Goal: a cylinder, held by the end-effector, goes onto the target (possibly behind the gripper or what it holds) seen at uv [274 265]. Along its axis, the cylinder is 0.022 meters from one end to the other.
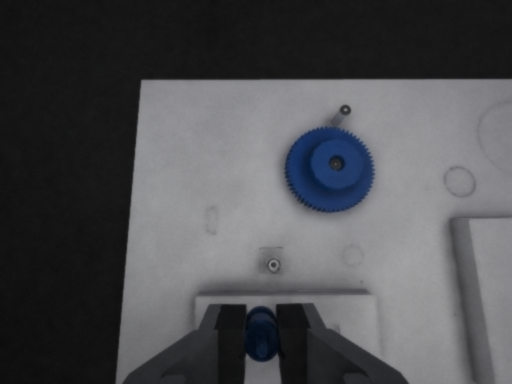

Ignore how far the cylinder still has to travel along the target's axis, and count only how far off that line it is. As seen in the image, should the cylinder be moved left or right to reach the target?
Right

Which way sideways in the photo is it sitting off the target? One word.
left

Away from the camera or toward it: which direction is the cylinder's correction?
Toward the camera.

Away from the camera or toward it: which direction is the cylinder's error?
Away from the camera.

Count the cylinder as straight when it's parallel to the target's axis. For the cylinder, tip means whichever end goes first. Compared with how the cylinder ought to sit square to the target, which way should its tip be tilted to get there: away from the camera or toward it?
Toward it
